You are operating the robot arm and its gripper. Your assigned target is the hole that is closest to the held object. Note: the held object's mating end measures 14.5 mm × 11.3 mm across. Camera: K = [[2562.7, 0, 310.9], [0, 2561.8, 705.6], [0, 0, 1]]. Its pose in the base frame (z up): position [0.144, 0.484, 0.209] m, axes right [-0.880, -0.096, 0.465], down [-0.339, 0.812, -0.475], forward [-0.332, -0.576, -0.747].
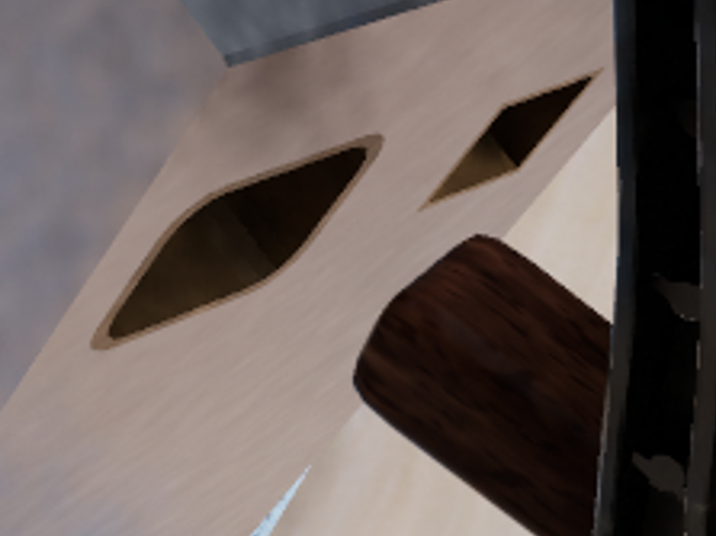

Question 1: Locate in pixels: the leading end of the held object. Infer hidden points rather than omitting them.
[408, 302]
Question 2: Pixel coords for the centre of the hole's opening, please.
[238, 243]
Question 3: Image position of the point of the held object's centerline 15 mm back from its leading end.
[569, 426]
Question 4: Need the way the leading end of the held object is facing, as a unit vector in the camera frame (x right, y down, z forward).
[-0.77, -0.62, 0.13]
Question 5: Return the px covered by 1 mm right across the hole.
13.9
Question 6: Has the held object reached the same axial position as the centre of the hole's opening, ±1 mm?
No
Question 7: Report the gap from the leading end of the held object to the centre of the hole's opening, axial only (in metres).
0.0101 m
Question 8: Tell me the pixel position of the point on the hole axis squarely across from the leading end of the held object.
[320, 351]
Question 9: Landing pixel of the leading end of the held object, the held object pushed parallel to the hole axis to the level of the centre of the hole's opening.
[326, 196]
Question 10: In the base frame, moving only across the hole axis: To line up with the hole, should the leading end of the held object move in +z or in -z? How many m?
-z, 0.0022 m
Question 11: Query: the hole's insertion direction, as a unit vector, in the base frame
[0.74, -0.67, 0.00]
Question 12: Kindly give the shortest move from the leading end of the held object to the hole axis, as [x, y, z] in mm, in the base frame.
[5.5, 6.0, -2.2]
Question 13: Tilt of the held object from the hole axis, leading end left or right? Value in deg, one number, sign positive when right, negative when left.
-14.7
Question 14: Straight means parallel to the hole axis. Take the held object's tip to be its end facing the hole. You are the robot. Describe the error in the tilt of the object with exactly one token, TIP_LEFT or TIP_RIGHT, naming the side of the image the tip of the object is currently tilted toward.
TIP_LEFT
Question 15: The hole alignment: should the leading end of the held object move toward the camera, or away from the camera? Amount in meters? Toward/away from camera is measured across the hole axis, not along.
Toward, 0.0045 m
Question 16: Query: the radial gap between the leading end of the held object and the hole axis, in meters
0.0085 m
